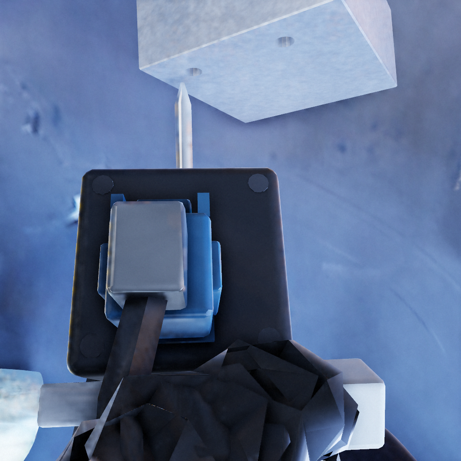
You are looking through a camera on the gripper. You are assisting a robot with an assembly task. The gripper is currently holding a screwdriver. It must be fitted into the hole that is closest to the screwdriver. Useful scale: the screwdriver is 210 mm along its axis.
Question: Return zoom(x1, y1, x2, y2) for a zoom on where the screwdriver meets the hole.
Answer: zoom(130, 50, 230, 150)
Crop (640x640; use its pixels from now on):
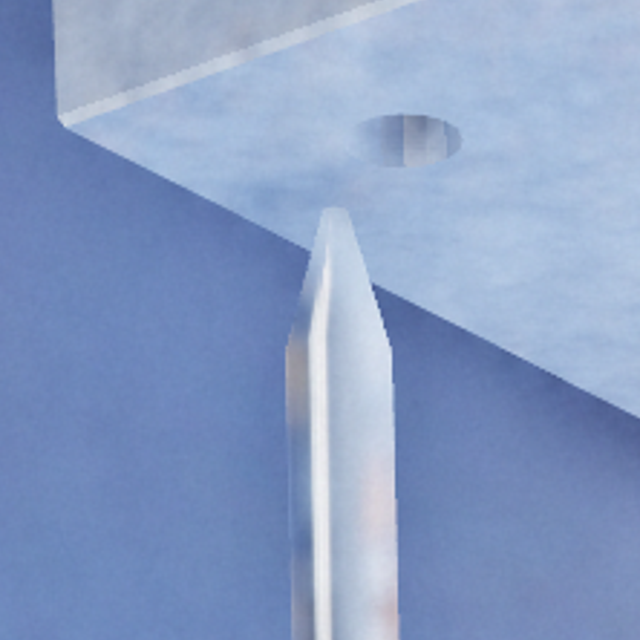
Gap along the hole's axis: 3 mm
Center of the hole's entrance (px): (403, 141)
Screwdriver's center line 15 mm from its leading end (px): (340, 473)
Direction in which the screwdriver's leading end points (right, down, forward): [-0.02, -1.00, 0.04]
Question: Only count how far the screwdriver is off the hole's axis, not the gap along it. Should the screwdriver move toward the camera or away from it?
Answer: toward
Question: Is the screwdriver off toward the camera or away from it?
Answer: away
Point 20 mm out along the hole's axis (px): (419, 492)
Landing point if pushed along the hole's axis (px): (333, 167)
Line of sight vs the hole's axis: 66 degrees
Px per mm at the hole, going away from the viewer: 7.8
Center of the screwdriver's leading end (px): (335, 211)
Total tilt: 3 degrees
